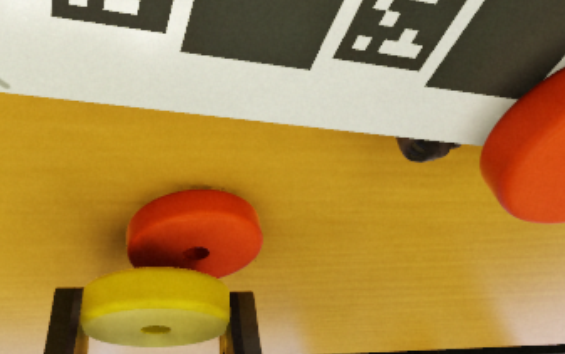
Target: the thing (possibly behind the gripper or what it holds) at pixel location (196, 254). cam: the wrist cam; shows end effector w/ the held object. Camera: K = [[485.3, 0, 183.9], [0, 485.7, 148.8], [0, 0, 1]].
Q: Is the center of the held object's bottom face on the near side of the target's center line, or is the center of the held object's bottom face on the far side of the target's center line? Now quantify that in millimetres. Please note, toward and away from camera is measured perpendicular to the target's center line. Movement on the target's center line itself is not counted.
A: Near side, 3 mm
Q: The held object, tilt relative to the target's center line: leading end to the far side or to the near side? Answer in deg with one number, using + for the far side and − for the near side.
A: -6
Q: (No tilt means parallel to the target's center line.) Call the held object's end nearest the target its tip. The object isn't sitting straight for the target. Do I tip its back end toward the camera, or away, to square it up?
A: Toward
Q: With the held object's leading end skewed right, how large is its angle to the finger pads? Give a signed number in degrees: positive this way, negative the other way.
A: -1
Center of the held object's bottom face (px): [156, 292]
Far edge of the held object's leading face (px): [161, 315]
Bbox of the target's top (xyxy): [128, 215, 262, 284]
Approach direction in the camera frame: [-0.09, -0.75, 0.66]
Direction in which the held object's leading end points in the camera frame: [-0.02, -0.82, 0.58]
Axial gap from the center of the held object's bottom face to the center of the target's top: 11 mm
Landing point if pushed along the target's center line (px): [153, 252]
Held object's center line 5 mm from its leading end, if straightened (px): [157, 311]
